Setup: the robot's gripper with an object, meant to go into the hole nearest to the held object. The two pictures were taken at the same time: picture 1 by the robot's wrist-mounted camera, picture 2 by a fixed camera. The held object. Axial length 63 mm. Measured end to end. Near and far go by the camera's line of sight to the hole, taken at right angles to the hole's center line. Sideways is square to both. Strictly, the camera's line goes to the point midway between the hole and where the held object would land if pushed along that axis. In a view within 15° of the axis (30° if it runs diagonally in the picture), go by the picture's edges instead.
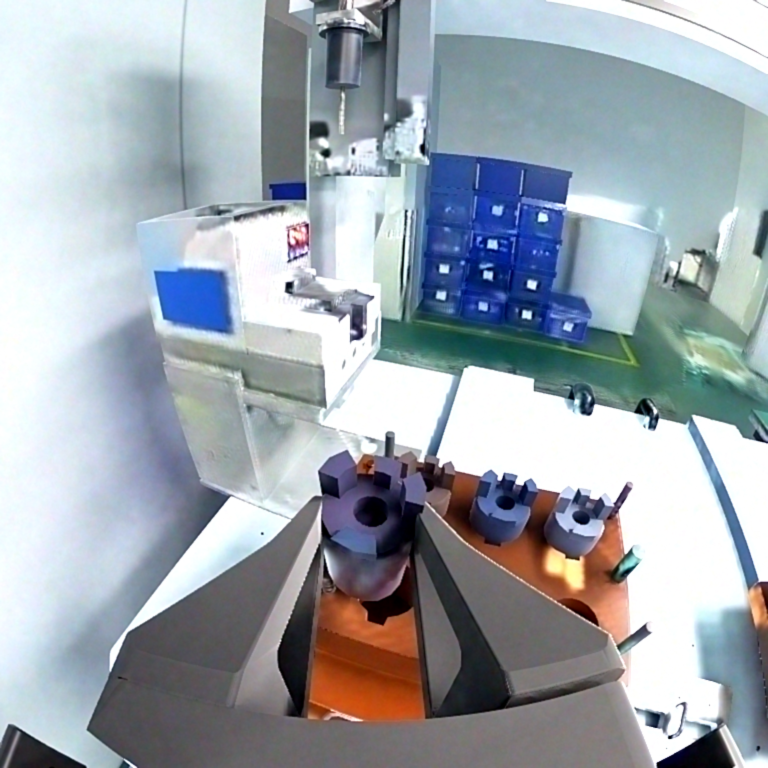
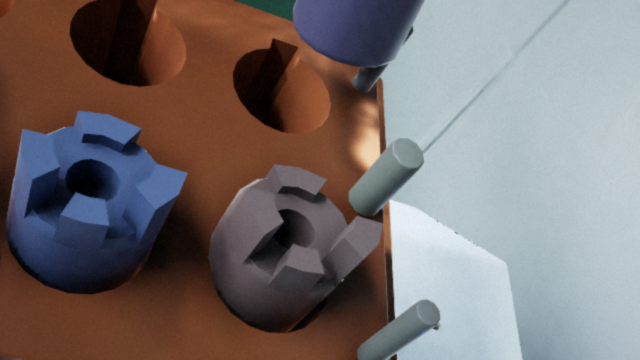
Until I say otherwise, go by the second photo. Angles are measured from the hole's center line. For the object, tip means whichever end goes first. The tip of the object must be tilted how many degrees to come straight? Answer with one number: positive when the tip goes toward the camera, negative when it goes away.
-8°

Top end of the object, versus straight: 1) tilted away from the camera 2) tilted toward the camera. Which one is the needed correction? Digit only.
2

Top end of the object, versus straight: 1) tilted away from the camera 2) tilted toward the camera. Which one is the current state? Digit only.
1

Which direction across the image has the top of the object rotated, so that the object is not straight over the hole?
Left

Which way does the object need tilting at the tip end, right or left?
Left

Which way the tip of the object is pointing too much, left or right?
It points too much to the right.

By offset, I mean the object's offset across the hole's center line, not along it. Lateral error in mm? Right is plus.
7 mm

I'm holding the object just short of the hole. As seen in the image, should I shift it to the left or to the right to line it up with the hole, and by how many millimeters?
To the left, 7 mm

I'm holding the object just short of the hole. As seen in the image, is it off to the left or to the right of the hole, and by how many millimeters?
To the right, 7 mm

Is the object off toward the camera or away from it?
away

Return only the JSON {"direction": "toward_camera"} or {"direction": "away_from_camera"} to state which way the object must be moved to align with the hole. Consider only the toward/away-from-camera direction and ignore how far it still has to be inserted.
{"direction": "toward_camera"}

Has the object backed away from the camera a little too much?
Yes
